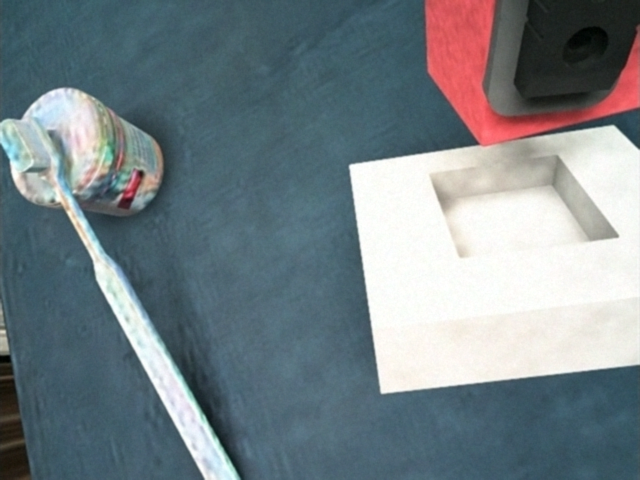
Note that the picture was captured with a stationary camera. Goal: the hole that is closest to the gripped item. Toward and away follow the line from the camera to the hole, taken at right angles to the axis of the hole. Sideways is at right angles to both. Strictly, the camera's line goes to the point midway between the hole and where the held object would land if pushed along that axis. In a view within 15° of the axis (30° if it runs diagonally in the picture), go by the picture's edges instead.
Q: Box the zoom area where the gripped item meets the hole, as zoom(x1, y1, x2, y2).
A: zoom(270, 0, 640, 370)
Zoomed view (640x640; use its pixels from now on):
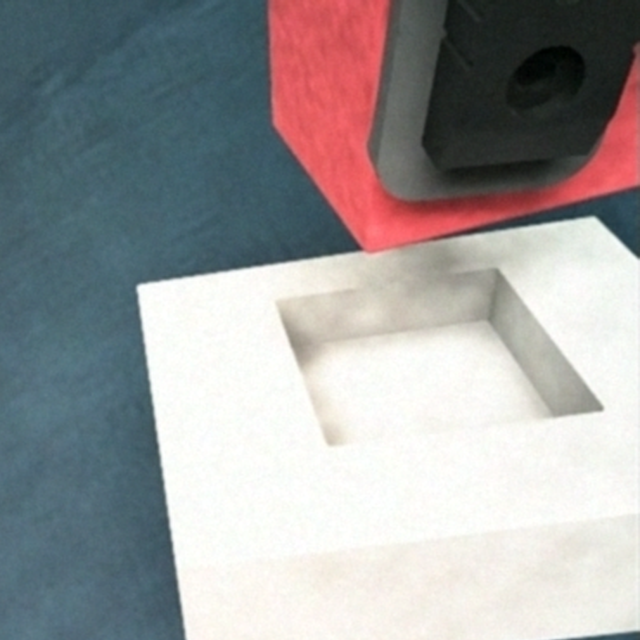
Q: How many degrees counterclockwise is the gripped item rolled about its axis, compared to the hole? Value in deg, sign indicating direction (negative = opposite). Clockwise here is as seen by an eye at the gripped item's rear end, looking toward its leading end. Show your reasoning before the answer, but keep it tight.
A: Across its leading end, its midline runs from (313, 184) to (579, 116)
Matched to the hole, that would run from (309, 176) to (587, 123)
So it's rolled about 7° counterclockwise
Answer: 7
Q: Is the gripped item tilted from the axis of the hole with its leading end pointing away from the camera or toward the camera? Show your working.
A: If it were straight, the gripped item would be seen about 65° from end-on
It's seen about 61° from end-on
Its rear end leans 65 - 61 = 4° toward the camera, so its leading end points away from the camera
Answer: away
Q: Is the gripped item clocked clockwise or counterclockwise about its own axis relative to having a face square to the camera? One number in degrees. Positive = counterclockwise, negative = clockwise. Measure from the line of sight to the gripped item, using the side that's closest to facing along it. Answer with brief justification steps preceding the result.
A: Across its leading end, its midline runs from (313, 184) to (579, 116)
Square to the camera, that would run from (307, 151) to (601, 149)
So it's rolled about 28° counterclockwise
Answer: 28
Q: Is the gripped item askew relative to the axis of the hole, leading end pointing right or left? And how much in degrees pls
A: 0 deg
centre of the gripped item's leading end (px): (446, 150)
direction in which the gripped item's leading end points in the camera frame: [0.19, 0.70, 0.69]
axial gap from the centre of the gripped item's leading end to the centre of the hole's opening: 32.4 mm
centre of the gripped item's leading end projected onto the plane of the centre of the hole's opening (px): (421, 349)
